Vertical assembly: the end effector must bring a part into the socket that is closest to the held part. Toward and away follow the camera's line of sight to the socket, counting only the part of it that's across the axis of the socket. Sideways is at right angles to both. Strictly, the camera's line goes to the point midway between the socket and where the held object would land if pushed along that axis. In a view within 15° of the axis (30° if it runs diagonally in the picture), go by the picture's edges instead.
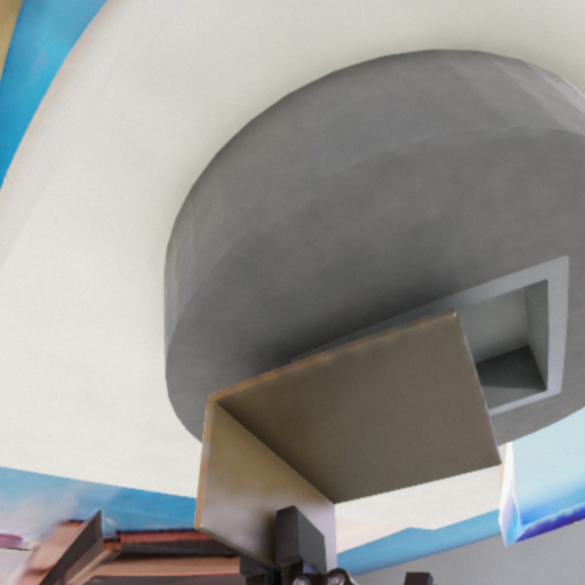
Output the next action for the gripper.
Swing the part's rear end 4.4° right and 11.1° farther from the camera, pivoting on its leading end. Shift the part 31.5 mm right and 24.5 mm farther from the camera. Then slide it straight in.
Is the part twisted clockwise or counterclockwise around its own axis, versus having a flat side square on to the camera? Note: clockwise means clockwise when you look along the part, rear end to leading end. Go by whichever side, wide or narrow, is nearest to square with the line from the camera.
Counterclockwise
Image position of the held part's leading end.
[376, 429]
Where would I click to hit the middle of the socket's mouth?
[456, 377]
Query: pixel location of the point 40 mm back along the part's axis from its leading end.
[387, 553]
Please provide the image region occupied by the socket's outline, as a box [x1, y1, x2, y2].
[320, 278, 547, 440]
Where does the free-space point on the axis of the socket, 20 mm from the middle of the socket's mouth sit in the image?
[472, 426]
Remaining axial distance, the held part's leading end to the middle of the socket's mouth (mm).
21.3 mm
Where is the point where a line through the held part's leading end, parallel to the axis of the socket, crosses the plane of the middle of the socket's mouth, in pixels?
[361, 371]
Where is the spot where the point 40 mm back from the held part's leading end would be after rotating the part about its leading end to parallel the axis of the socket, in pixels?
[403, 556]
